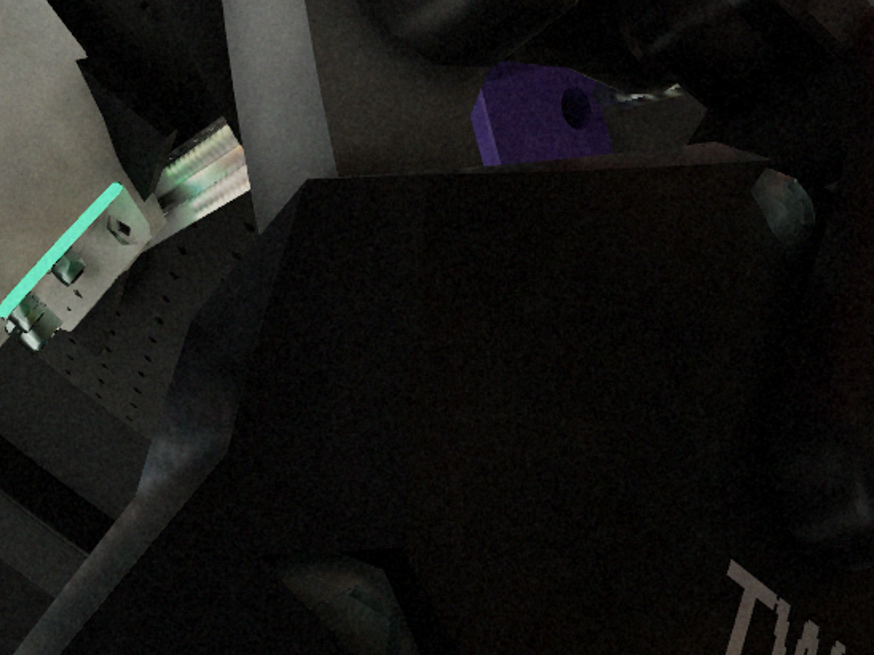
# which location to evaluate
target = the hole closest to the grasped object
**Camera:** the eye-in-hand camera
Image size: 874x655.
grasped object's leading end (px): [602, 94]
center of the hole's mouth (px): [576, 107]
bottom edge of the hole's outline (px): [581, 129]
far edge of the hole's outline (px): [590, 104]
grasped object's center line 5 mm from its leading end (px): [611, 92]
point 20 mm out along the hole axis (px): [634, 95]
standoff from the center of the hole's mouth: 9.7 mm
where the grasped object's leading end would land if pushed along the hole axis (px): [575, 100]
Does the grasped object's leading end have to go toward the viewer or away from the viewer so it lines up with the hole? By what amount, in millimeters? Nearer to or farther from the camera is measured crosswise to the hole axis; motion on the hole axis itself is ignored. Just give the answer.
toward, 0.4 mm
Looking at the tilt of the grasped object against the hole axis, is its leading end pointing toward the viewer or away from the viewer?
away
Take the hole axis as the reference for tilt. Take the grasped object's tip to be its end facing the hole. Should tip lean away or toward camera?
toward
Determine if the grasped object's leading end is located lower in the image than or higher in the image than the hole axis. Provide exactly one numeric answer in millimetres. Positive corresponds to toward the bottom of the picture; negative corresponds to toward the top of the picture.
-2.0
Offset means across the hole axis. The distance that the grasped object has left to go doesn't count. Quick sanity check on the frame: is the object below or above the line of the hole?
Above
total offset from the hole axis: 2.0 mm
